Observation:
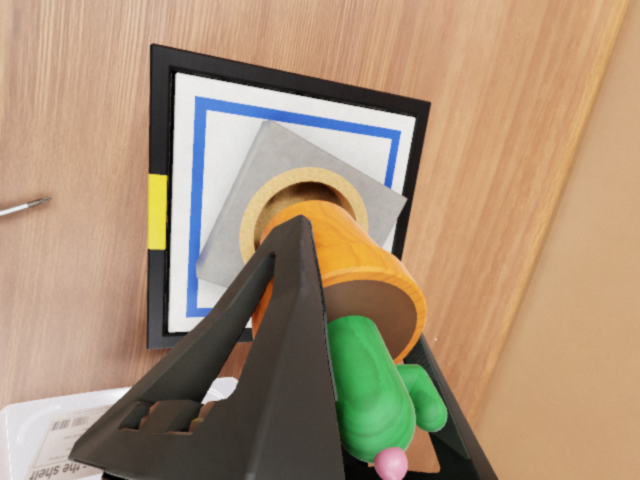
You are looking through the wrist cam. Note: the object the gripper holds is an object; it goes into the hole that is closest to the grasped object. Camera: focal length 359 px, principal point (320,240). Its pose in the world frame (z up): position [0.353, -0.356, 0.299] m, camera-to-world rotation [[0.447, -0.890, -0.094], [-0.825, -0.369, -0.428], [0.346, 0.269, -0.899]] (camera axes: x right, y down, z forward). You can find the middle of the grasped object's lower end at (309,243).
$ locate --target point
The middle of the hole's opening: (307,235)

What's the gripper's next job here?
Tilt the object's rear end 6.0° right and 17.3° toward the top of the picture, pivoting on its leading end. Move the object 0.002 m right. Then guide it straight in.

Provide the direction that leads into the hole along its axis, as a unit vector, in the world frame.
[0.00, 0.00, -1.00]

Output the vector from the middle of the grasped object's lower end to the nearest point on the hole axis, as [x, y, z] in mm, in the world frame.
[1.9, -1.1, 0.0]

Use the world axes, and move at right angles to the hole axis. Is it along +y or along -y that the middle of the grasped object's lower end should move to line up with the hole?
-y

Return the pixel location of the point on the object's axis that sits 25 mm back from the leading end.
(322,278)

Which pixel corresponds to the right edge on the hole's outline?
(356,230)

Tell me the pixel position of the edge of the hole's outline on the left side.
(253,241)

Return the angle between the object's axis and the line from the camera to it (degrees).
36.5°

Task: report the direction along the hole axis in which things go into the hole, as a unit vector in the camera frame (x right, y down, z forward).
[-0.35, -0.27, 0.90]

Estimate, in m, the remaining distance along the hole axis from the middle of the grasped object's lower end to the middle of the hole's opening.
0.008 m

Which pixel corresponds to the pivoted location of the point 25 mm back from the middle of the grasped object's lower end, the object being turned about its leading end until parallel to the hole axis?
(330,261)

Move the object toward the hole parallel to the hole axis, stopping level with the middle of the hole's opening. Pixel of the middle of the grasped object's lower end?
(304,238)
